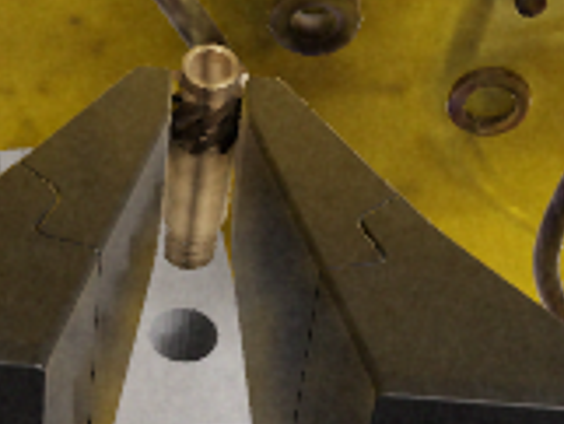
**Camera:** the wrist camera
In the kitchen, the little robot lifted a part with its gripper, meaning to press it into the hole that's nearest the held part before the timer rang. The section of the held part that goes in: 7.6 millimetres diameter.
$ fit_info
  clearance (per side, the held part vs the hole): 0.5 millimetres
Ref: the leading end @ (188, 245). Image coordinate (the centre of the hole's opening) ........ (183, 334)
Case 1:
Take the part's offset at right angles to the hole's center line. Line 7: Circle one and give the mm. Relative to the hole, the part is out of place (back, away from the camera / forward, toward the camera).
Back, away from the camera, 3 mm

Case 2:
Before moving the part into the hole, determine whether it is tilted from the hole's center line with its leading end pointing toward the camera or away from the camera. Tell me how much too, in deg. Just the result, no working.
Away, 8°

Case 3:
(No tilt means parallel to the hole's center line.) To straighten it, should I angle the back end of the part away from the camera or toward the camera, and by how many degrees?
Away from the camera, 8 degrees

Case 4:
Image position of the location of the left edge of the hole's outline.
(148, 331)

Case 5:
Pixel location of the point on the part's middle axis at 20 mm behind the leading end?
(201, 142)

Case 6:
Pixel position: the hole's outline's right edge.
(218, 338)

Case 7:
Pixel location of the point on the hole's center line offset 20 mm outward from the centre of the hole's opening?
(195, 222)

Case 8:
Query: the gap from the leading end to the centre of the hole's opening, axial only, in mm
12 mm

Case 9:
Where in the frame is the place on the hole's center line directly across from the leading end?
(190, 266)

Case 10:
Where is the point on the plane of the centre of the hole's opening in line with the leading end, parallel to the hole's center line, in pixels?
(181, 314)

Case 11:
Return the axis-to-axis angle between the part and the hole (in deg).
8°
